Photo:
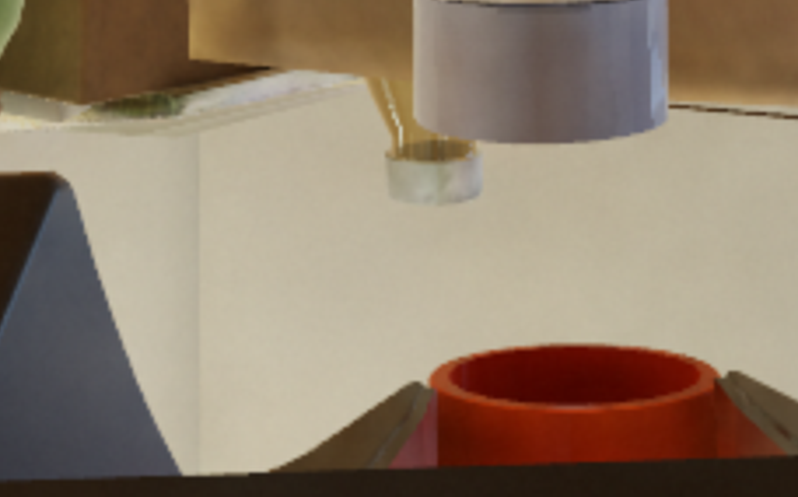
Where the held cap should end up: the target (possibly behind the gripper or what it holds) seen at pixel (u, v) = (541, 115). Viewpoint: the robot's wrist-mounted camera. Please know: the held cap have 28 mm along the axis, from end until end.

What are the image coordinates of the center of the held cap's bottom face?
(574, 373)

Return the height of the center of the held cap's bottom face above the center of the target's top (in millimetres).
26 mm

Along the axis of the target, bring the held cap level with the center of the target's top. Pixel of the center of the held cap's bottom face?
(571, 90)

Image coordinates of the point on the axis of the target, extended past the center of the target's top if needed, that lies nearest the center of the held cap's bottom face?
(545, 418)

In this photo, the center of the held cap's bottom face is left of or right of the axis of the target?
right

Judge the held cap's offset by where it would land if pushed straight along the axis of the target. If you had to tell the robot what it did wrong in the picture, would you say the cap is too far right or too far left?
I'd say it's too far right.

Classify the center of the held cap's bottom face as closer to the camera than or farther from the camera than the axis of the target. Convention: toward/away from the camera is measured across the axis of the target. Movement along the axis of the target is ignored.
farther

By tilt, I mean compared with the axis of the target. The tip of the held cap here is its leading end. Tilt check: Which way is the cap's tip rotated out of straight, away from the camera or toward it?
The tip is rotated 8° away from the camera.

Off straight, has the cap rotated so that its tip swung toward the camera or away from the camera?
Away from the camera
